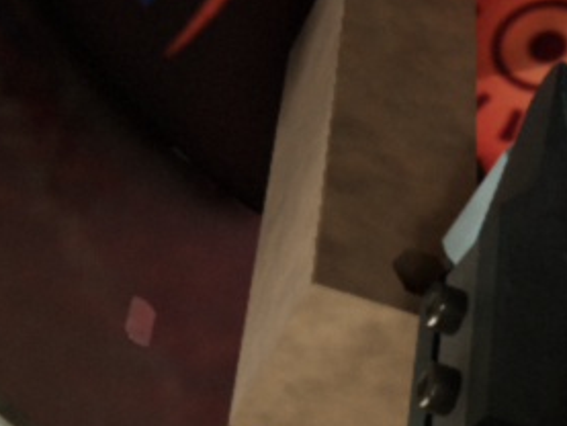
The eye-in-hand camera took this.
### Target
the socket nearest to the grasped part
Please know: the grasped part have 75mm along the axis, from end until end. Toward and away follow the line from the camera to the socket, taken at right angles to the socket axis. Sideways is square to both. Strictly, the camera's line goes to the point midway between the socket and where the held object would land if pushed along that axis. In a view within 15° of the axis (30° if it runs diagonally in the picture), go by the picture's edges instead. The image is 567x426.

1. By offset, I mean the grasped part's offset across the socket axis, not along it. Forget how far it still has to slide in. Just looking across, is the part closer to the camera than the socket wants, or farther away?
farther away

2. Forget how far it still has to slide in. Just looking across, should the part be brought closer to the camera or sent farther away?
closer

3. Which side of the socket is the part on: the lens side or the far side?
the far side

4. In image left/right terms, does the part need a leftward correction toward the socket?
Yes

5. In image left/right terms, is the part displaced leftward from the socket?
No

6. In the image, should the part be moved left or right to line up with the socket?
Left
